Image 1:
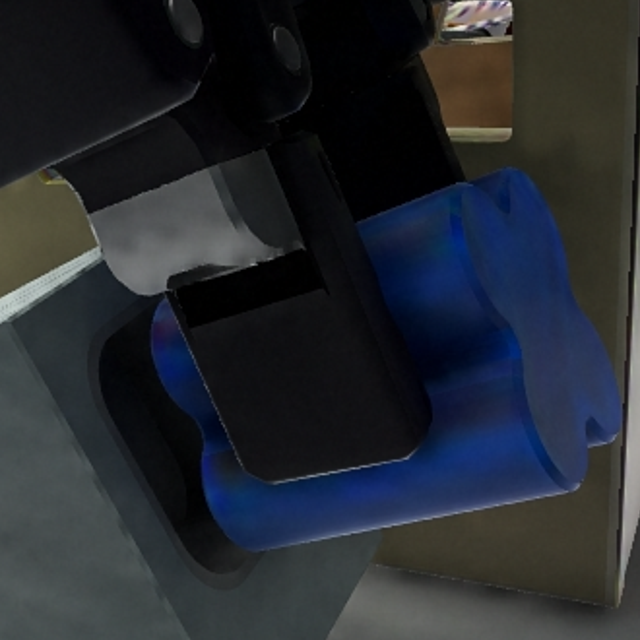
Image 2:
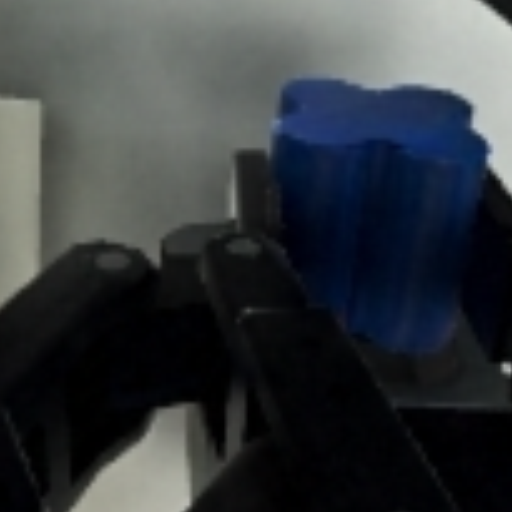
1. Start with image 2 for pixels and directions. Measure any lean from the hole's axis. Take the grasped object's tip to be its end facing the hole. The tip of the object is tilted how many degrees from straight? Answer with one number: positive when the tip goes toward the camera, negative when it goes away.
+4°

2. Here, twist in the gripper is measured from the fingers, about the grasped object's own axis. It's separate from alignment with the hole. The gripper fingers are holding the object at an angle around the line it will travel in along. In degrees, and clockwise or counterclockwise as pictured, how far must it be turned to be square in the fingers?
7 degrees, counterclockwise

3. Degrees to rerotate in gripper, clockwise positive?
-7°

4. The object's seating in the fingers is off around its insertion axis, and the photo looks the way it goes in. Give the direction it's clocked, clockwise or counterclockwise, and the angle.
clockwise, 7°

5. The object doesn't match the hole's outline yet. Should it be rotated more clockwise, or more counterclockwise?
It should be rotated more counterclockwise.

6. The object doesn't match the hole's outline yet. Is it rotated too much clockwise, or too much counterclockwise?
It's rotated too much clockwise.

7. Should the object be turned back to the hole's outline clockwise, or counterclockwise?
counterclockwise
